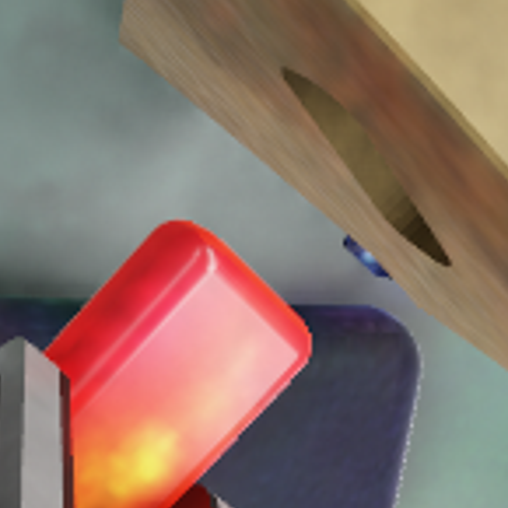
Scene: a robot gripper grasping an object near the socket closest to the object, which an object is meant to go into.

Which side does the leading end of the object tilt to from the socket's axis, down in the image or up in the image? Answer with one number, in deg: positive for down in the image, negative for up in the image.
-5
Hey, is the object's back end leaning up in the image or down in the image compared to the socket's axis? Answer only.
Down
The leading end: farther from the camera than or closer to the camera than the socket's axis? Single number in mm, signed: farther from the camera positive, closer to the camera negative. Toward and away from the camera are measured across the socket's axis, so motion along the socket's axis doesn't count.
3.8
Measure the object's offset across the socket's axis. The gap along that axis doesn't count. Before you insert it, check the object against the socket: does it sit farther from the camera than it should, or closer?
Farther
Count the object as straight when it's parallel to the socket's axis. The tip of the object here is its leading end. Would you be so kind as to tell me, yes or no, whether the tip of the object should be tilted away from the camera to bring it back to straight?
Yes
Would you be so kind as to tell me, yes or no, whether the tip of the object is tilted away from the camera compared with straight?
No
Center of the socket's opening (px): [368, 169]
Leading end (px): [255, 273]
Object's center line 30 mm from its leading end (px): [85, 459]
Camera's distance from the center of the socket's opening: 12.6 cm
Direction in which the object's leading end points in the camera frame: [0.67, -0.74, -0.05]
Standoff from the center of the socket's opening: 17.6 mm
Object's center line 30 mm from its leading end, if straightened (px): [67, 443]
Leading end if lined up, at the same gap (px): [257, 271]
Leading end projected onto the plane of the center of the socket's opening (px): [363, 174]
